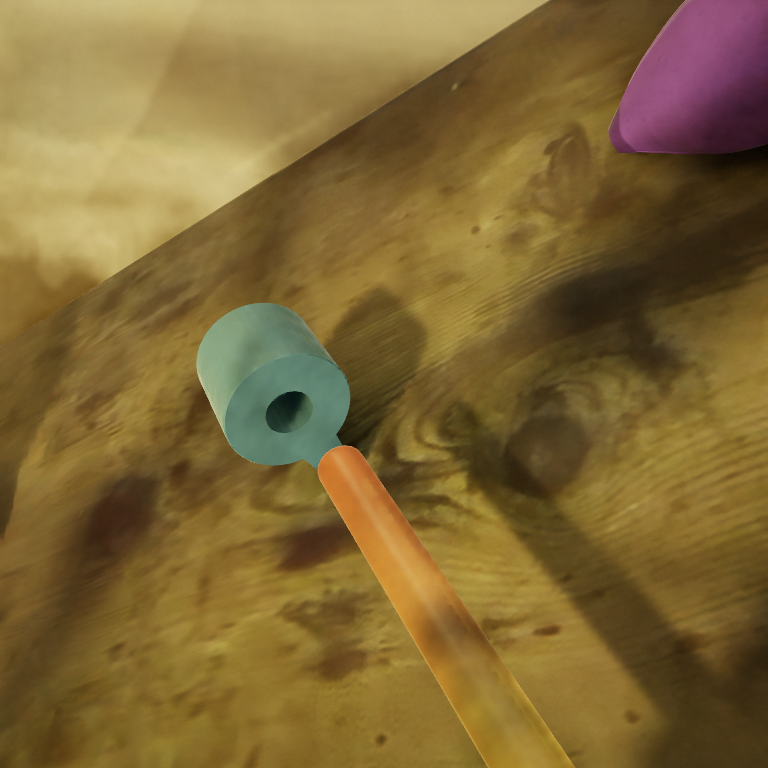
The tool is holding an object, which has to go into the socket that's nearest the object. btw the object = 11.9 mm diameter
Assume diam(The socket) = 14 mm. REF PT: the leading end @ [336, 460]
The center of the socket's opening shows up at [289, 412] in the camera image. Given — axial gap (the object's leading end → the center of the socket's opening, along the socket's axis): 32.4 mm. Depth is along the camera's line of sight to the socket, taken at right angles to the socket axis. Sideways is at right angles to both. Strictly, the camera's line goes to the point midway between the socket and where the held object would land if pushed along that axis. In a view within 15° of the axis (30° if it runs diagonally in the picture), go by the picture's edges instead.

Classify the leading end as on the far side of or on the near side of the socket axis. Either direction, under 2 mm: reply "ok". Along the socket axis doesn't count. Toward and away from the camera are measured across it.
near side
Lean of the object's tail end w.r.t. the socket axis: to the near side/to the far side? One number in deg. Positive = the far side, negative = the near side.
1
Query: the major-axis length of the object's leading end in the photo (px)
45 px
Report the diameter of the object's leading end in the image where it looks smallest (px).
32 px
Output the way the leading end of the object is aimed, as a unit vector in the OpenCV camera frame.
[-0.42, -0.52, 0.74]
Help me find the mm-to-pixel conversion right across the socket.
3.6
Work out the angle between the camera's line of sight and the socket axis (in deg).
39 deg
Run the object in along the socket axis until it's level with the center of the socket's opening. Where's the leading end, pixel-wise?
[293, 392]
